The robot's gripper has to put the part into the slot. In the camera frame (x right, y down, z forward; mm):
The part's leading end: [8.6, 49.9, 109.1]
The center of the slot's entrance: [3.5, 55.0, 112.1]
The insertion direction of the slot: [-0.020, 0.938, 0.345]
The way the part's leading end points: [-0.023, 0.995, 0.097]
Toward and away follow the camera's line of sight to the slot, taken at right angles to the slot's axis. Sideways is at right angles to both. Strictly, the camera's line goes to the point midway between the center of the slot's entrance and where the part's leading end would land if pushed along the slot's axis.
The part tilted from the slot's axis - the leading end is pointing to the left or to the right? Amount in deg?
Right, 1°
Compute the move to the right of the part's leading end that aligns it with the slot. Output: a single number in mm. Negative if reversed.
-5
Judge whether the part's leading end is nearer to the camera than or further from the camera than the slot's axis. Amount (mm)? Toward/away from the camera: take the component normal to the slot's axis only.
Nearer, 1 mm
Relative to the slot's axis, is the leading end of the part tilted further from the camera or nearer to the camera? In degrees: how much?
Nearer, 15°
